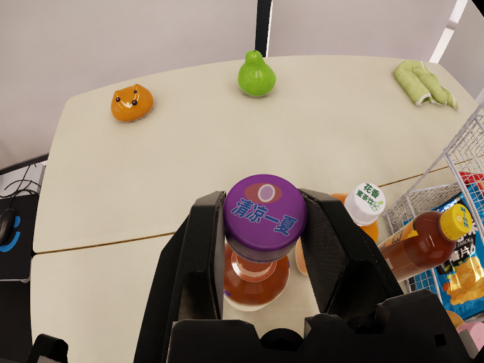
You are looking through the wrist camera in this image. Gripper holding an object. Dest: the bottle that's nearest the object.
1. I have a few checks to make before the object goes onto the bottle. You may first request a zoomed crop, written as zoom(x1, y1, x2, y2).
zoom(200, 170, 380, 350)
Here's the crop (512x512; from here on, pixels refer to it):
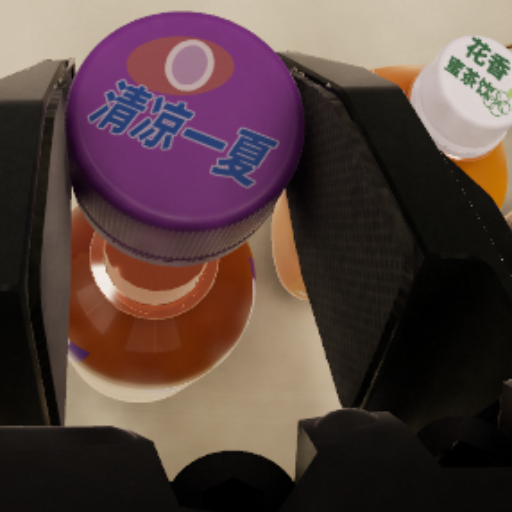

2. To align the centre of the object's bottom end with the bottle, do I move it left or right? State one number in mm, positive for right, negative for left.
1

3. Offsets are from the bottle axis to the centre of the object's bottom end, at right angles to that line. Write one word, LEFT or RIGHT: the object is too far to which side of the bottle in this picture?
LEFT

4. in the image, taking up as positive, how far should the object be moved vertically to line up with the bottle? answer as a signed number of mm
+6 mm

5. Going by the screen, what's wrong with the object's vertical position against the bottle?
It's low
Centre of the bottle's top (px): (158, 237)
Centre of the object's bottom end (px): (175, 165)
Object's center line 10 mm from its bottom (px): (181, 136)
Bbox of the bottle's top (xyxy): [103, 186, 212, 291]
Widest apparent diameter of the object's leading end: 208 px
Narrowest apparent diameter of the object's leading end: 193 px
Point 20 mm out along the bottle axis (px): (163, 209)
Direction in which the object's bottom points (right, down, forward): [-0.01, 0.53, 0.85]
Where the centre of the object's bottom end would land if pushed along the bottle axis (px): (155, 264)
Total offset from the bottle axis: 6 mm
